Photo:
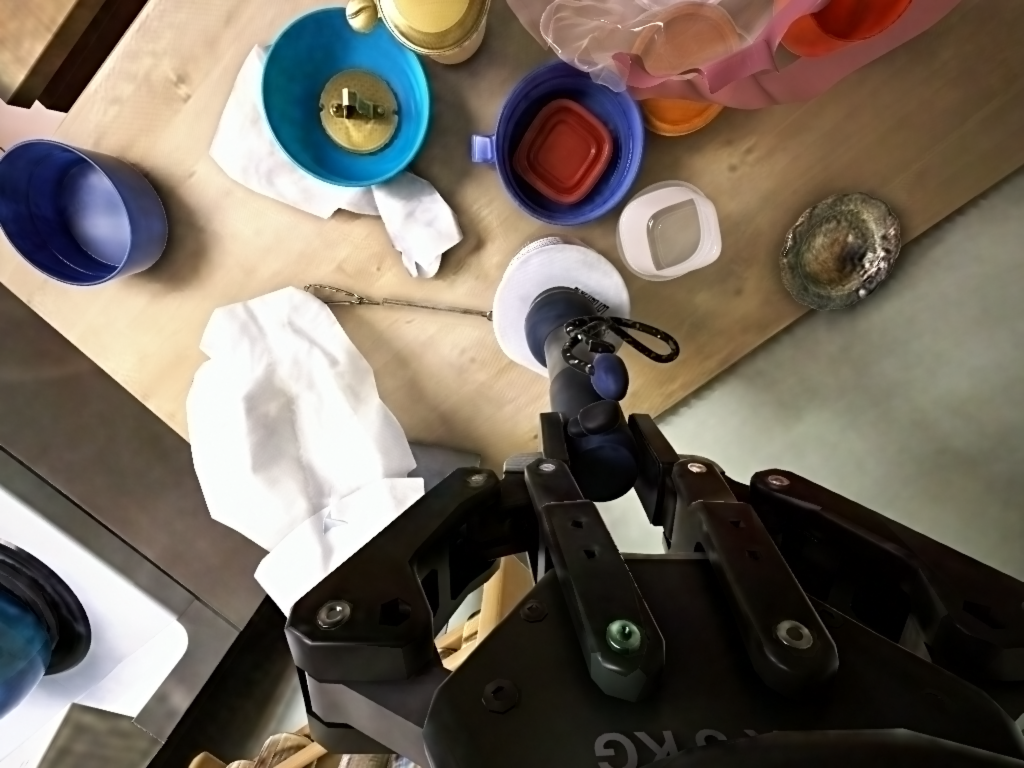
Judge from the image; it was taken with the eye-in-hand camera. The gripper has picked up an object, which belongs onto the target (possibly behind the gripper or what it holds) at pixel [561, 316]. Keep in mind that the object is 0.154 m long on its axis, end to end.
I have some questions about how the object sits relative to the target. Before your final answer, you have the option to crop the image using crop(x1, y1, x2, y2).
crop(400, 170, 680, 450)
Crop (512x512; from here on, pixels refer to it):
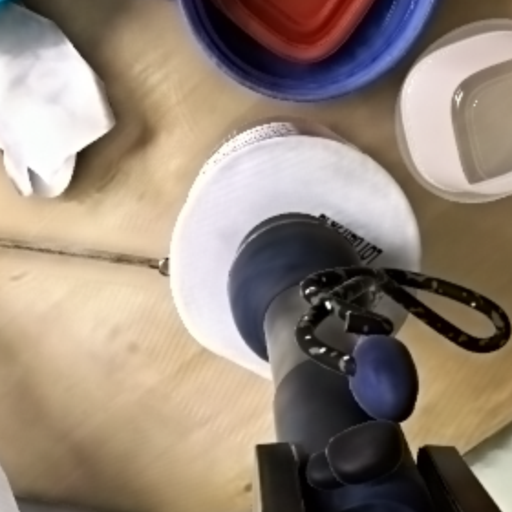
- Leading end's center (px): x=291, y=269
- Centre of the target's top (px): x=295, y=267
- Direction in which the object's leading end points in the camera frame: [0.00, -0.45, 0.89]

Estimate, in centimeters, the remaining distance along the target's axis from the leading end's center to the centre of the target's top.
Hard to tell when looking along the axis: probably 0.00 to 2.50 cm. A side view would settle it.
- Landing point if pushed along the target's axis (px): x=290, y=265

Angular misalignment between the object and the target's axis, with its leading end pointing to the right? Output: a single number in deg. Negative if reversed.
-2.0

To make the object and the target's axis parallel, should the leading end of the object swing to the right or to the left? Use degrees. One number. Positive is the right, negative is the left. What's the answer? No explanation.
2.0

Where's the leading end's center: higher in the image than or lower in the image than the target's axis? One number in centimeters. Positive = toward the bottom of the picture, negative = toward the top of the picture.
-0.06

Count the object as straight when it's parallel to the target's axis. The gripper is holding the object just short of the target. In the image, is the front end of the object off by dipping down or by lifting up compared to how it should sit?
up

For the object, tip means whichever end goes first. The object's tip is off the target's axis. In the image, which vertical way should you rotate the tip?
Down
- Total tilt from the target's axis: 6.5 degrees
